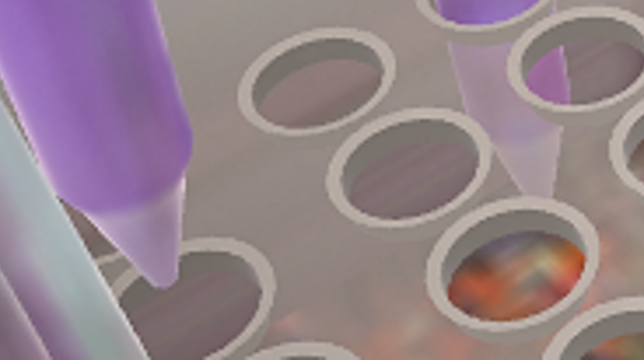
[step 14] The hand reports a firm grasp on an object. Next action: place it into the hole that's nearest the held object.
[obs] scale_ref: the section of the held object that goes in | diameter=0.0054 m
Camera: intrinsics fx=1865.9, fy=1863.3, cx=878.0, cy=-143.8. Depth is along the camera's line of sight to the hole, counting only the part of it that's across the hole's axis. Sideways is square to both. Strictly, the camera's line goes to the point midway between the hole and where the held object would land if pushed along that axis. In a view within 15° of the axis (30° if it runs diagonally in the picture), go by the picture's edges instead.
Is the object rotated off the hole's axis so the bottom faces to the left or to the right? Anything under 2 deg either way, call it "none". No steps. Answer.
none
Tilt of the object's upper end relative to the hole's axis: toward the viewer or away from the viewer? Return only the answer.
toward
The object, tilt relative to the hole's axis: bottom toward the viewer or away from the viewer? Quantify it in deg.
5 deg away
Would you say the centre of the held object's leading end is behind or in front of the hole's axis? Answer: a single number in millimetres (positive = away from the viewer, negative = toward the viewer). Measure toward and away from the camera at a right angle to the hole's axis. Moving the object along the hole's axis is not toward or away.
+2
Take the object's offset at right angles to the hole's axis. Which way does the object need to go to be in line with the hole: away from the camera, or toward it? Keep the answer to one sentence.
It needs to go toward the camera.
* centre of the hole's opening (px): [185, 304]
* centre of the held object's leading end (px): [167, 285]
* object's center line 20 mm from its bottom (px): [106, 116]
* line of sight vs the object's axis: 40 deg
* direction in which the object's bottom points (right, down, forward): [-0.03, 0.76, 0.65]
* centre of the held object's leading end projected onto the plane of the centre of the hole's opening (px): [169, 291]
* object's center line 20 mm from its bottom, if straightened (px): [93, 103]
